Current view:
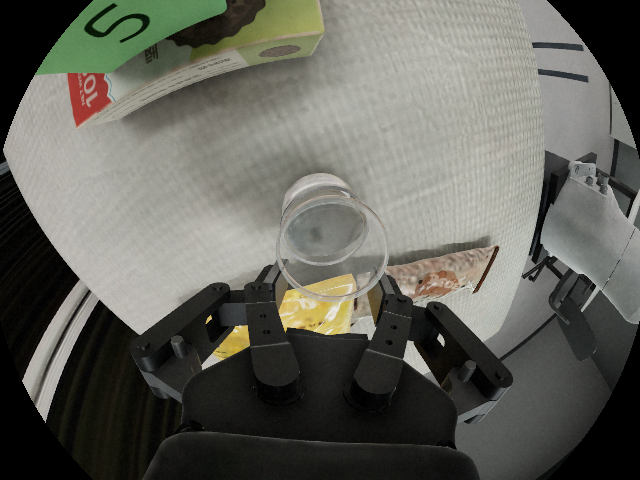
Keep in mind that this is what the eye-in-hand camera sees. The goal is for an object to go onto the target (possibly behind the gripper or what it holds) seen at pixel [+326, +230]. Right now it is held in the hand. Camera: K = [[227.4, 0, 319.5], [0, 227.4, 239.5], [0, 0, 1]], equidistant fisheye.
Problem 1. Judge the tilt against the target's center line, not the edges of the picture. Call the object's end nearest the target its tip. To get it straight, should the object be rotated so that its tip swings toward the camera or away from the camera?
Toward the camera
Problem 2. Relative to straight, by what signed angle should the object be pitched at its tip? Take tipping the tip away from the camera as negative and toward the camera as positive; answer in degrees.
+15°
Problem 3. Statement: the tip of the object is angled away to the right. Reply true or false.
true
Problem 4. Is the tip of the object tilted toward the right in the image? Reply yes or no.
yes
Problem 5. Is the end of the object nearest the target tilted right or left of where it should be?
right
